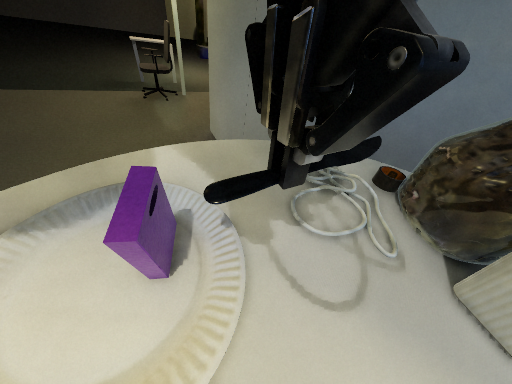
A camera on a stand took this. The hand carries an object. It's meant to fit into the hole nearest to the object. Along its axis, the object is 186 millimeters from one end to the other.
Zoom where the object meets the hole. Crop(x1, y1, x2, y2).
crop(140, 100, 310, 270)
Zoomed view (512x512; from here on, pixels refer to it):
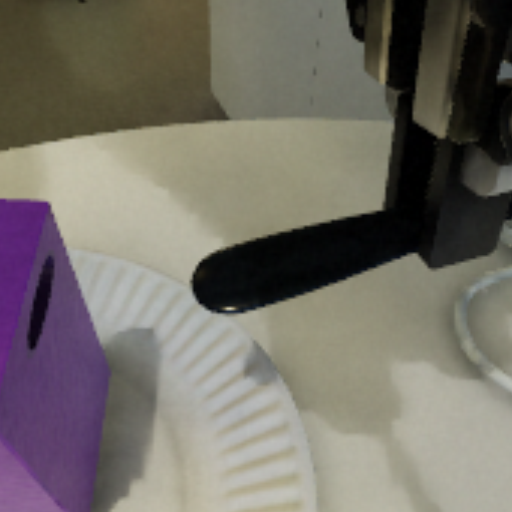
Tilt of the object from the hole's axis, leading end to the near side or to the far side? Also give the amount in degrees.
near side, 6 degrees
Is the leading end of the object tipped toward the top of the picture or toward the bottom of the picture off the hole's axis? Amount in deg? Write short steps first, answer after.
Leading end at [192, 292]
50 mm back along its center line: [378, 235]
If it were straight, that would be at [392, 293]
The difference has a component of 58.2 px toward the top of the picture
At about 3.8 px/mm, that's 58.2 / 3.8 = 15.3 mm
Its back end leans asin(15.3 / 50) = 18° that way, so its leading end points toward the bottom of the picture
Answer: down, 18 degrees
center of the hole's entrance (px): [41, 300]
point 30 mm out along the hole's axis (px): [179, 300]
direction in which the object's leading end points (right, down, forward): [-0.91, 0.29, -0.29]
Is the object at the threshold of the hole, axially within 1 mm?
no
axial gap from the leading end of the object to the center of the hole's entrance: 32.9 mm
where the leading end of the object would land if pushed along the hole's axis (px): [43, 292]
